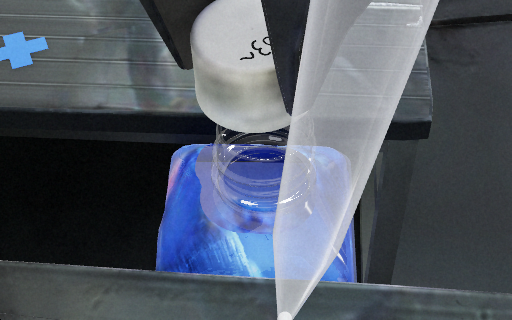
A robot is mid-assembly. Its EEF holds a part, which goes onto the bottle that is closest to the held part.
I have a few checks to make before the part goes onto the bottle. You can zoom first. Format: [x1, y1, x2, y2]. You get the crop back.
[140, 0, 360, 220]
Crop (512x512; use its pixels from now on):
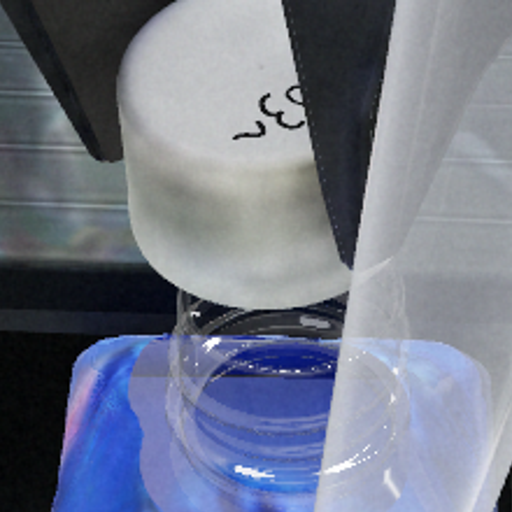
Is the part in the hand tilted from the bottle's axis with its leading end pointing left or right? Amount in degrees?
2° right
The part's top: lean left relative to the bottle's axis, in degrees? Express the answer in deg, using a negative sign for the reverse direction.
2
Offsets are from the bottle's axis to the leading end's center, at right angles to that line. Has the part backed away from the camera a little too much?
Yes
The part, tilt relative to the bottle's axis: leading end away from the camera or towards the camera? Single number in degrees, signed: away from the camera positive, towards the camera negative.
4
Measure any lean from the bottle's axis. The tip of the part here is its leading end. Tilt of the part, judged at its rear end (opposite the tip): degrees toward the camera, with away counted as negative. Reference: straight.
4°
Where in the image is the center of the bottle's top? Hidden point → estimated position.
[291, 292]
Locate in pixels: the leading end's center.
[272, 203]
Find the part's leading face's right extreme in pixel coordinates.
[415, 196]
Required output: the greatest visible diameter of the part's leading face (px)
285
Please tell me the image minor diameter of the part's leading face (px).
205
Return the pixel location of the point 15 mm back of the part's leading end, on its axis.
[266, 126]
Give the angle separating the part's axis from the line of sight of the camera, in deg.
44
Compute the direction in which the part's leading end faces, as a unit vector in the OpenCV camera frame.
[0.06, 0.63, 0.78]
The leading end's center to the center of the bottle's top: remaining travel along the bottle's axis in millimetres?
17 mm
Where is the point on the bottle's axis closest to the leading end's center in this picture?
[290, 209]
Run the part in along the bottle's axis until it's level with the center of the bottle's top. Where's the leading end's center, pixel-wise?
[274, 286]
